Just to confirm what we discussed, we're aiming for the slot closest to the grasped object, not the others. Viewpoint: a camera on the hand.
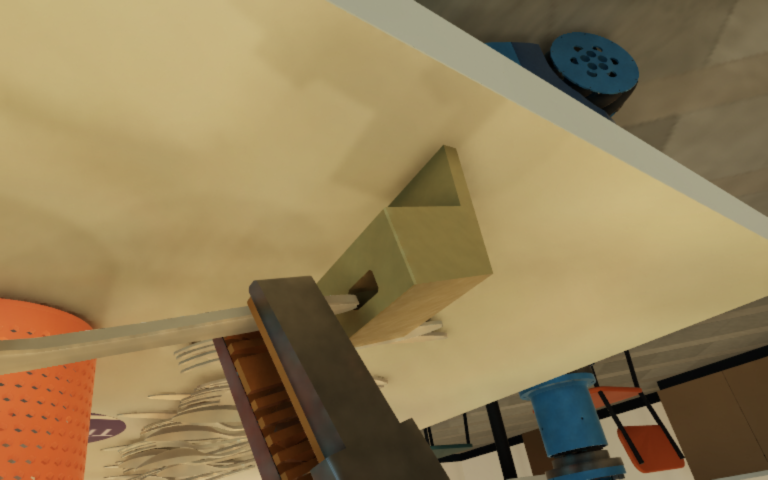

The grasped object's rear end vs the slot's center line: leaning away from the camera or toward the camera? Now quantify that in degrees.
12° toward
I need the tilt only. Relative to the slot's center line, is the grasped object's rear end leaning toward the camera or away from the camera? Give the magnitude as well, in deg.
12° toward
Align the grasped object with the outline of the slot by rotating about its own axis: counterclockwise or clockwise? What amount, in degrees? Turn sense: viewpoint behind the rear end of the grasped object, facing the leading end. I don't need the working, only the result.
2° clockwise
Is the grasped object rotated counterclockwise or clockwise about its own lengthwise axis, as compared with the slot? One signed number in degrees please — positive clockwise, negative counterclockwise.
-2
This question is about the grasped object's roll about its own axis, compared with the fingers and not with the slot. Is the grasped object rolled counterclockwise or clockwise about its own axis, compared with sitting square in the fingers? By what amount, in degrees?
6° clockwise
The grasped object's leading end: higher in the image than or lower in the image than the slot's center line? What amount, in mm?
3 mm lower
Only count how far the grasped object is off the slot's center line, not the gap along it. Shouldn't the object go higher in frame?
Yes
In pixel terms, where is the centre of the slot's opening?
[362, 291]
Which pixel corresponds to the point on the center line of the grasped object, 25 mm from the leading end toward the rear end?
[284, 313]
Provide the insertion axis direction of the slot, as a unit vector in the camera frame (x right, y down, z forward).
[0.80, -0.05, 0.60]
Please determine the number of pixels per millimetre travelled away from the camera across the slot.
2.0
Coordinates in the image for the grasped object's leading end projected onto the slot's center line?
[356, 291]
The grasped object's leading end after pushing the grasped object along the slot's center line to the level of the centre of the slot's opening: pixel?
[362, 301]
